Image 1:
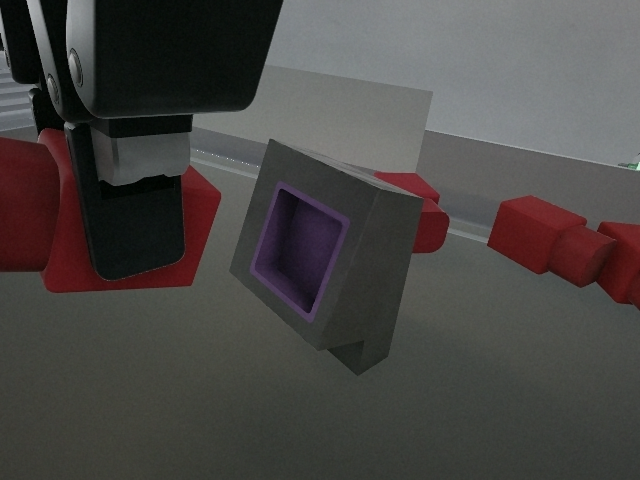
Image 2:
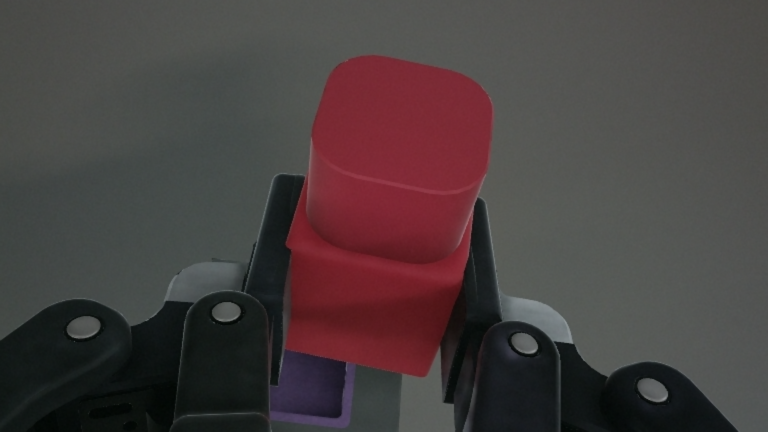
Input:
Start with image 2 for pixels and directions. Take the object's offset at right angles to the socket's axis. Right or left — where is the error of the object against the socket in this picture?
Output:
Right
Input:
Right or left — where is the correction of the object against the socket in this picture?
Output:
Left
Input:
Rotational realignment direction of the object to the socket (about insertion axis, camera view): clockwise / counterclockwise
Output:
counterclockwise
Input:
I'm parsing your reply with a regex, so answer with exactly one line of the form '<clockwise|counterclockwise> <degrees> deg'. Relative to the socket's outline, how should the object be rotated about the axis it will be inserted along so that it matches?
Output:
counterclockwise 5 deg
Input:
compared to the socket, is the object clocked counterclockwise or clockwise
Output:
clockwise
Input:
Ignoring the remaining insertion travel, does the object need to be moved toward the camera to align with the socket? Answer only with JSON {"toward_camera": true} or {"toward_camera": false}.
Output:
{"toward_camera": false}
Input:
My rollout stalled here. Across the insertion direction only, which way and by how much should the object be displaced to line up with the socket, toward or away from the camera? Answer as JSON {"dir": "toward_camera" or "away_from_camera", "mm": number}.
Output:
{"dir": "away_from_camera", "mm": 2}
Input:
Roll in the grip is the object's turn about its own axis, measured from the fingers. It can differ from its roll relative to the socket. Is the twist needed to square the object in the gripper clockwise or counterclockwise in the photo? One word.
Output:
counterclockwise
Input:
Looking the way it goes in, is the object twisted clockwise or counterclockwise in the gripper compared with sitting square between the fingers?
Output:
It's twisted clockwise in the gripper.
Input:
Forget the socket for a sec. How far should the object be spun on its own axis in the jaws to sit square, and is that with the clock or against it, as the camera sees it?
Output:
6 degrees against the clock
